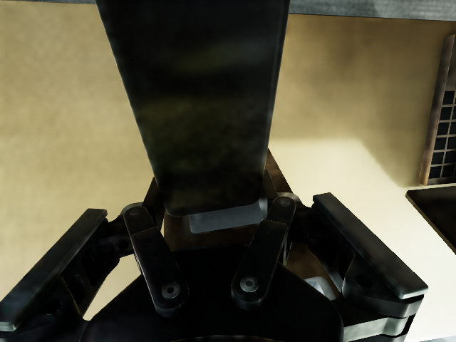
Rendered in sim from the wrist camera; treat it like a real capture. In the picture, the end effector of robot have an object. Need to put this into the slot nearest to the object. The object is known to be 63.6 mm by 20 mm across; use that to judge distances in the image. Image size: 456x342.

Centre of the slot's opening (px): (236, 212)
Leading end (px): (212, 200)
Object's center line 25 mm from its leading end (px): (210, 179)
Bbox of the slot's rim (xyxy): [187, 194, 288, 234]
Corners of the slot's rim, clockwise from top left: (187, 207), (277, 194), (288, 218), (190, 234)
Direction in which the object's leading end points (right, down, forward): [0.00, 0.61, 0.79]
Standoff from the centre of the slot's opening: 6.8 mm
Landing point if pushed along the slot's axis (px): (213, 207)

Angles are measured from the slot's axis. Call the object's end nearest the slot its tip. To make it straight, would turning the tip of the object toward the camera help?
Yes

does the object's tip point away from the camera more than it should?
yes

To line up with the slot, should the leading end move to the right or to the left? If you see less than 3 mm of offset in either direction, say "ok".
Right

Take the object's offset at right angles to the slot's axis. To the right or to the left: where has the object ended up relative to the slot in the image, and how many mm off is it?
To the left, 16.8 mm

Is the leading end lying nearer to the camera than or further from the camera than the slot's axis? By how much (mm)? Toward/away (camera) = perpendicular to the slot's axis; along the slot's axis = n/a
6.6 mm further

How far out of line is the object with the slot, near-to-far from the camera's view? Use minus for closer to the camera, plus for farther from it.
+6.6 mm

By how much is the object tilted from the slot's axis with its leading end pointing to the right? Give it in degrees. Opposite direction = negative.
-0.6
